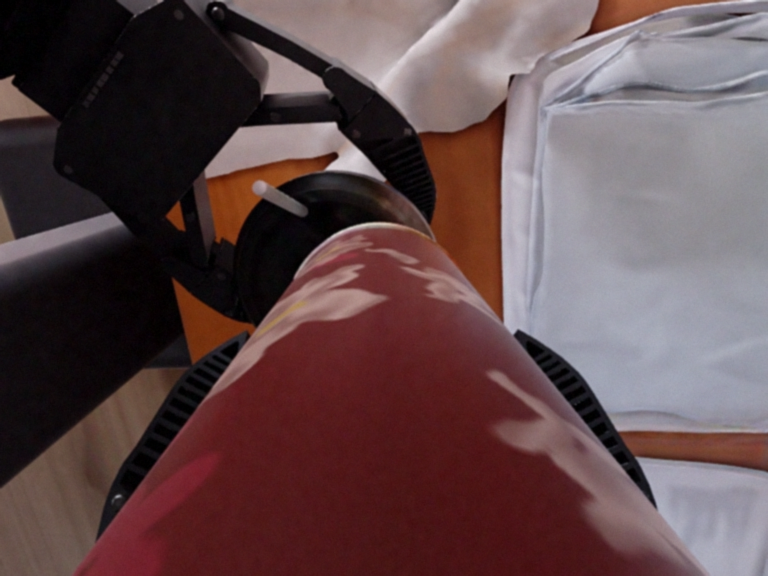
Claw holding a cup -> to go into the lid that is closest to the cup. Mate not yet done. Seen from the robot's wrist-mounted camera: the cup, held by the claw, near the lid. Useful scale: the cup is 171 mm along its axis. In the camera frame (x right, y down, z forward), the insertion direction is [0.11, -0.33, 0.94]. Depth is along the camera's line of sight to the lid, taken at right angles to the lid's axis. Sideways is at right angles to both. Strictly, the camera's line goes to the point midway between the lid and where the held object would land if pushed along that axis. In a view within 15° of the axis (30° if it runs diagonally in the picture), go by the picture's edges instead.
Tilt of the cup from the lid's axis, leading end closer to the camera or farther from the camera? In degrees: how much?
farther, 3°
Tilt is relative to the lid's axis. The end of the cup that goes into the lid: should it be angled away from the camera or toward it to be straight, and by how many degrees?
Toward the camera, 3°
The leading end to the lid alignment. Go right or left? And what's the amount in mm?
left, 20.0 mm
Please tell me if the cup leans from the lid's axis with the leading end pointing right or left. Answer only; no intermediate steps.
left
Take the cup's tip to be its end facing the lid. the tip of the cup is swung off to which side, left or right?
left
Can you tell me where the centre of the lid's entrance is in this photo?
(332, 286)
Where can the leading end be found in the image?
(379, 305)
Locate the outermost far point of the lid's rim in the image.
(302, 353)
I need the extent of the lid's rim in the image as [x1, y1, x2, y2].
[252, 202, 416, 361]
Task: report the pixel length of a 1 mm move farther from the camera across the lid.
2.2
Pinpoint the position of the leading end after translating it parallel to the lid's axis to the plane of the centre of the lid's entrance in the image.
(384, 289)
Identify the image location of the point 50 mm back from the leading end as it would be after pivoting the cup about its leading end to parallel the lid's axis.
(358, 370)
